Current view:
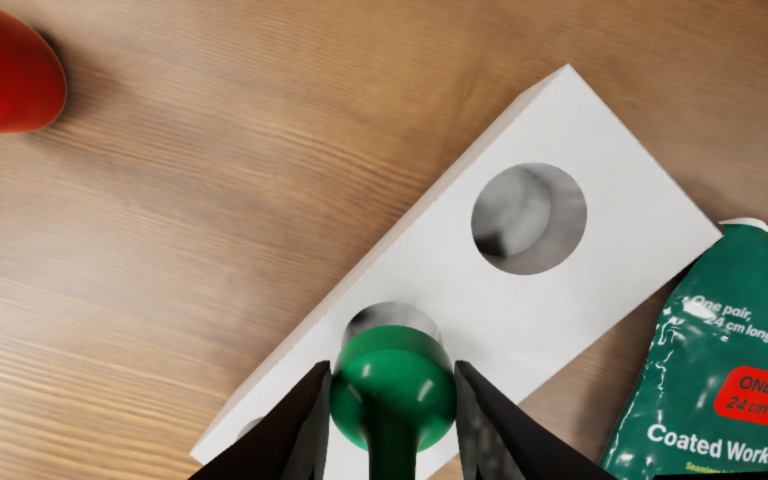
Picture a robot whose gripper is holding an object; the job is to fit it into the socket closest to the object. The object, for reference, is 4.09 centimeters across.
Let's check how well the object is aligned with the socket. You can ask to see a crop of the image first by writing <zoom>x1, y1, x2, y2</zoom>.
<zoom>250, 180, 550, 480</zoom>
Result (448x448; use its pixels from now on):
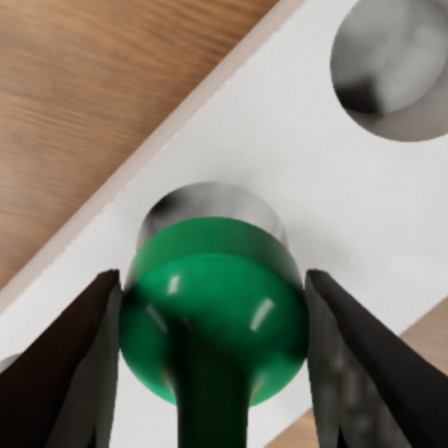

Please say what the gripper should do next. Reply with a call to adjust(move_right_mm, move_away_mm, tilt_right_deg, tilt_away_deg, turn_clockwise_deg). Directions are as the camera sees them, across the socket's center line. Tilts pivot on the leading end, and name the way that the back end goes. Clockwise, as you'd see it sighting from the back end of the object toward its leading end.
adjust(-0.6, 1.7, -1, -6, 0)

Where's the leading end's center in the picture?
(213, 292)

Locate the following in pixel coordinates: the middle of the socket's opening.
(212, 253)

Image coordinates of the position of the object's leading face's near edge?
(215, 215)

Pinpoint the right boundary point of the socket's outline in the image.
(289, 255)

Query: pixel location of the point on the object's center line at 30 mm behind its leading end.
(213, 417)

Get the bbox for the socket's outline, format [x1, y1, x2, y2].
[136, 181, 289, 320]

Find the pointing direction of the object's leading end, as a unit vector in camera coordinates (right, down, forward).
[0.03, -0.31, 0.95]

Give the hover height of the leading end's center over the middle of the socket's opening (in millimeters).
20 mm

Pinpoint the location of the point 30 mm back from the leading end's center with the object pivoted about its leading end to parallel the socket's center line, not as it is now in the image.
(211, 403)

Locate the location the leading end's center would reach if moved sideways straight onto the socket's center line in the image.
(211, 299)

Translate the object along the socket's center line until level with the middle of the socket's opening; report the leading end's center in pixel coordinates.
(214, 247)
